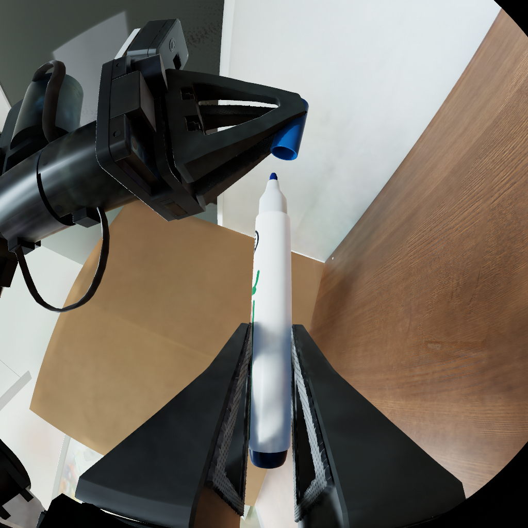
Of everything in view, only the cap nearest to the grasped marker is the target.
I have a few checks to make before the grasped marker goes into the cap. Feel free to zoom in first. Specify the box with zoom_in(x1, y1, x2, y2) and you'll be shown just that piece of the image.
zoom_in(200, 110, 330, 240)
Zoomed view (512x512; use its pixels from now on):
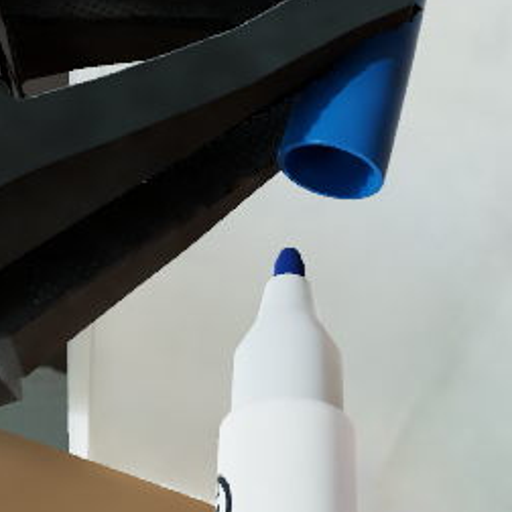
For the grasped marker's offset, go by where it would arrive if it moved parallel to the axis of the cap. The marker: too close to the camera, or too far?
Too close
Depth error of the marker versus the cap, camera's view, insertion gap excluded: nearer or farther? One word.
nearer
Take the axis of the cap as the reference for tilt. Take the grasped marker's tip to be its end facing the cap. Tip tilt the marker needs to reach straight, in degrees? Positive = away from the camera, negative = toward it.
-16.7°
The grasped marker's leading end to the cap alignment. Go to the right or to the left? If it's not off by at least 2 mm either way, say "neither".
Right
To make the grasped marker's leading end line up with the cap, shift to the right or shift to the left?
Right
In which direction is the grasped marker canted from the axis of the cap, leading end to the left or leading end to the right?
Left
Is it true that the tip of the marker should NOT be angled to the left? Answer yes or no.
yes
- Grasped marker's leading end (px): x=289, y=249
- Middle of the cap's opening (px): x=330, y=171
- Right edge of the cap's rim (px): x=377, y=184
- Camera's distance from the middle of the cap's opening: 15.2 cm
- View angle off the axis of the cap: 59.8°
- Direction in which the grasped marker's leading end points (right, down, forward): [0.03, -0.93, 0.37]
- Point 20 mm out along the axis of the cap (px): x=296, y=294
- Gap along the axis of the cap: 17.6 mm
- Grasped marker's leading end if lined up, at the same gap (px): x=300, y=279
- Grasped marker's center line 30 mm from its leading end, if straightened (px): x=228, y=469
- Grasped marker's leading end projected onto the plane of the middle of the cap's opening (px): x=320, y=138
